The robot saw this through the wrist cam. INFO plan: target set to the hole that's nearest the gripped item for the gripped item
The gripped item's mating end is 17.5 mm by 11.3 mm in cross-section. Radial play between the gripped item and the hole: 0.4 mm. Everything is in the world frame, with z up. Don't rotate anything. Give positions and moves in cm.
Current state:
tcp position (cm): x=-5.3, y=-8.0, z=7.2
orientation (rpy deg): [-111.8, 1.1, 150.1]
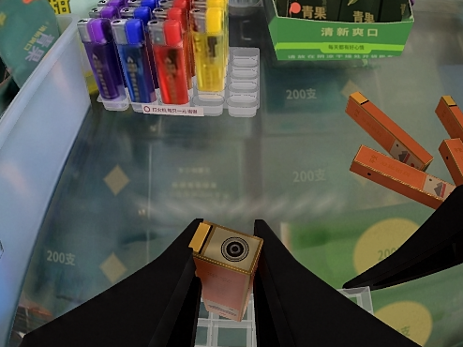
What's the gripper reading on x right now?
-5.3 cm
